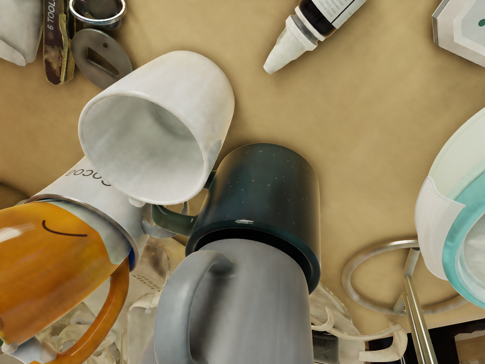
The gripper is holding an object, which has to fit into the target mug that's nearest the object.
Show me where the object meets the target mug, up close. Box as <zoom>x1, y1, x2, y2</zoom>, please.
<zoom>120, 134, 350, 364</zoom>
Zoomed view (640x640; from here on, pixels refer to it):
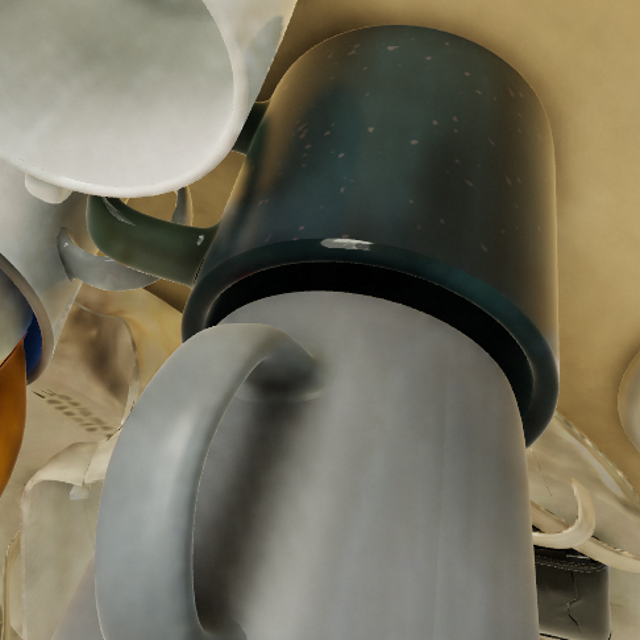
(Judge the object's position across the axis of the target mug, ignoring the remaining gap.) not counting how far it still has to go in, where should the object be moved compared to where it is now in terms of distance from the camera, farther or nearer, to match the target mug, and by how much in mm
farther, 5 mm
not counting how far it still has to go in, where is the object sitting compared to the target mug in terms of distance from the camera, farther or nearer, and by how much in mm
nearer, 5 mm
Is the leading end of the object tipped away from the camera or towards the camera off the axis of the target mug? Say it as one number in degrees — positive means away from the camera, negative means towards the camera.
0
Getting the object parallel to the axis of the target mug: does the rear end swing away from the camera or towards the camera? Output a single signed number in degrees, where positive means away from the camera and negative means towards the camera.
0
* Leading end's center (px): [355, 394]
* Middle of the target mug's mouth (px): [360, 382]
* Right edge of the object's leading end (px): [513, 429]
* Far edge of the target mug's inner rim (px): [344, 467]
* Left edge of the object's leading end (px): [202, 359]
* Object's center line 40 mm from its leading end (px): [320, 569]
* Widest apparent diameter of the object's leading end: 320 px
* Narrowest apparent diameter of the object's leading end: 180 px
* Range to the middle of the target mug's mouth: 20.6 cm
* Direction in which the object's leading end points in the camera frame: [0.19, -0.62, 0.76]
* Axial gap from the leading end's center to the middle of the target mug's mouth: 7 mm
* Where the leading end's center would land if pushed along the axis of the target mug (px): [360, 368]
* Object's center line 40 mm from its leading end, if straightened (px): [320, 569]
